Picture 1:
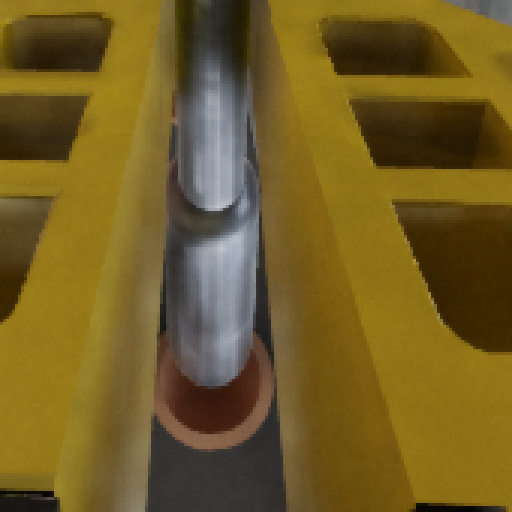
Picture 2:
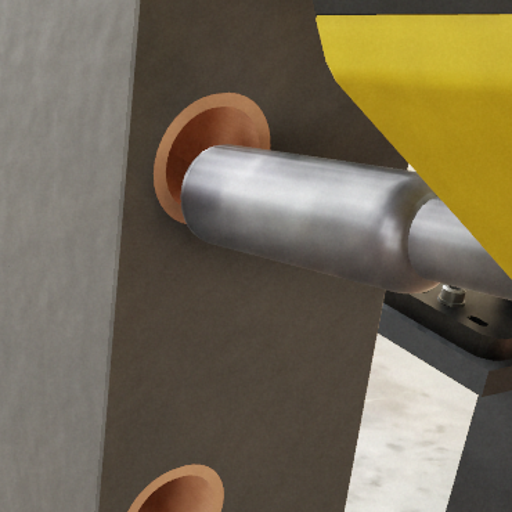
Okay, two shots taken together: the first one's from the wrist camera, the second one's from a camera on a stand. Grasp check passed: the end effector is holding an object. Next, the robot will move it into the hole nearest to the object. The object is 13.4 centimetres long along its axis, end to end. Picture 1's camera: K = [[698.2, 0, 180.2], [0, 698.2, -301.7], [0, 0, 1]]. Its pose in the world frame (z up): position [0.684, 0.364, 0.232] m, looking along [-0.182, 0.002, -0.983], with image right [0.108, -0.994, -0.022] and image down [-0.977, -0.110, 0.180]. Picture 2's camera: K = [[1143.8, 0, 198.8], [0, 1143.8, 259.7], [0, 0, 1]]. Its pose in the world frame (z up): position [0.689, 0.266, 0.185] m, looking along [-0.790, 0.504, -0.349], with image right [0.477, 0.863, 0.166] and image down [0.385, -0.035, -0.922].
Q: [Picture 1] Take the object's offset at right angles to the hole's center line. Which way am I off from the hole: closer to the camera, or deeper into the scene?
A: Deeper into the scene.

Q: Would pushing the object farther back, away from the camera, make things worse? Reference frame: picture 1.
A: Yes

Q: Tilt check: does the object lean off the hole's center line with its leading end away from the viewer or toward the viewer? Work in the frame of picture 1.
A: away

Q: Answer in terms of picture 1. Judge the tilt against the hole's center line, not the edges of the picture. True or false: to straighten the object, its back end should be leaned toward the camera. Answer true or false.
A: false

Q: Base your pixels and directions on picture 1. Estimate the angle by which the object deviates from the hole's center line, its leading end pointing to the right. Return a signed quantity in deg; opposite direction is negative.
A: 0.7

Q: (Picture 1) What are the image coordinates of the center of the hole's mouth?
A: (210, 374)

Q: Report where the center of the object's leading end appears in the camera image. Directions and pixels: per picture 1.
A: (210, 335)

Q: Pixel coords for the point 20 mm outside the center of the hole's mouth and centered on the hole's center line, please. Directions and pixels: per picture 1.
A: (209, 268)

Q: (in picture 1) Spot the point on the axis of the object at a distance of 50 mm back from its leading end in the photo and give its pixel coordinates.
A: (205, 125)

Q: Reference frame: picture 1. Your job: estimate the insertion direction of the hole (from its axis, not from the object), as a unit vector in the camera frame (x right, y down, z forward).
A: [0.01, 0.98, 0.18]

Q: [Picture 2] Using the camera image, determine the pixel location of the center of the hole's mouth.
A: (213, 160)

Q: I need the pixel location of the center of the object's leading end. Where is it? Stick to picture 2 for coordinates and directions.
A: (217, 193)

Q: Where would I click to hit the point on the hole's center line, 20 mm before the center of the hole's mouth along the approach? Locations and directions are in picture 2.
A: (307, 210)

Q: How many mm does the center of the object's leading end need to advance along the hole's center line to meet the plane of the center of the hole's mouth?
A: 2.2 mm

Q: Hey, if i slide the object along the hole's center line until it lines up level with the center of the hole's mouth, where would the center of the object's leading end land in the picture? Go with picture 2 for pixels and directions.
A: (208, 188)

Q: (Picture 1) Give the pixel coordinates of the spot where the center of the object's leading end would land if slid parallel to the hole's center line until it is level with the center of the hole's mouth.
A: (210, 346)
